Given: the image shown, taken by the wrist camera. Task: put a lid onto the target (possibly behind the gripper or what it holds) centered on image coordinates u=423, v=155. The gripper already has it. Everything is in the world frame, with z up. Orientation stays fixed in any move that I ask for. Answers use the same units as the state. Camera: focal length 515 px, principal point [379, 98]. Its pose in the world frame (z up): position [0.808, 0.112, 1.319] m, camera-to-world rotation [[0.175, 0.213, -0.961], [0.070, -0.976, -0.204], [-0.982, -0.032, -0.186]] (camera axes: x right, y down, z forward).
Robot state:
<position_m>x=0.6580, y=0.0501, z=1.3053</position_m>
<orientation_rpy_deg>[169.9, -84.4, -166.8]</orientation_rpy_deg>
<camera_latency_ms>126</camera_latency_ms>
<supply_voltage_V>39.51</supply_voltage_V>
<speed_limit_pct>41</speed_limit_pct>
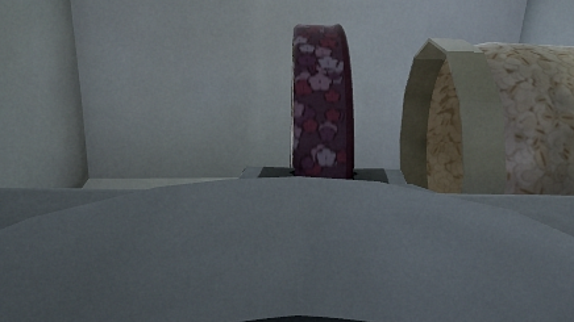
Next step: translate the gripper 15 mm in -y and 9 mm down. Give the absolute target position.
x=0.6580, y=0.0351, z=1.2963
